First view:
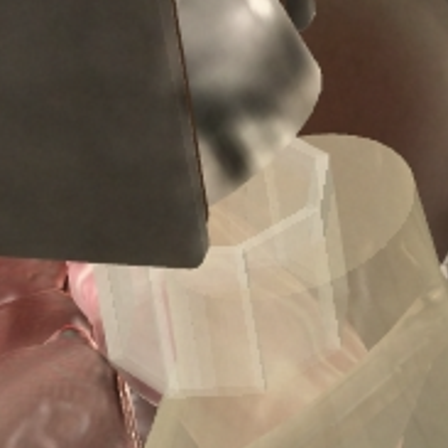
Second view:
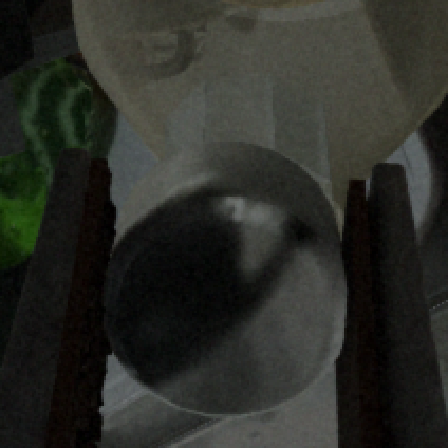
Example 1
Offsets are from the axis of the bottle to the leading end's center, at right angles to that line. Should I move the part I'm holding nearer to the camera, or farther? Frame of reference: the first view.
I should move it farther.
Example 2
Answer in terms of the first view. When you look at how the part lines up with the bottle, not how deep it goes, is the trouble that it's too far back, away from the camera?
No
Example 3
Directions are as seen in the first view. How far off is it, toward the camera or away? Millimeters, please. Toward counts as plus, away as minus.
+2.6 mm
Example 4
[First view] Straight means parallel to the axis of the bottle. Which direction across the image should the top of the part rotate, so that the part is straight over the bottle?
Right
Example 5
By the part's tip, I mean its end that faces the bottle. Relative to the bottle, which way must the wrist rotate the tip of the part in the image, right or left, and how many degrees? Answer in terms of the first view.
Left, 20.8 degrees
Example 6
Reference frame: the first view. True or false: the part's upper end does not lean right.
true
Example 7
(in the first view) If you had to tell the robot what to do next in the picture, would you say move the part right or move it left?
I'd say move it right.
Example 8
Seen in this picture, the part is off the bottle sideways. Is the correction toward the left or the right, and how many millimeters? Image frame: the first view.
Toward the right, 1.6 mm
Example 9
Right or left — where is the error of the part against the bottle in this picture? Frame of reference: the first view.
Left
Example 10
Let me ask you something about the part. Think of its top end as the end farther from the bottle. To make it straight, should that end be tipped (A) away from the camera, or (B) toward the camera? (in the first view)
B
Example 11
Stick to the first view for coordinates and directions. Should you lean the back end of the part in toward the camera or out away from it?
toward
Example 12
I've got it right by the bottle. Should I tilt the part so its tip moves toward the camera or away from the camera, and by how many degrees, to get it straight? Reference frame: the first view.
Tip away from the camera, 7.1°
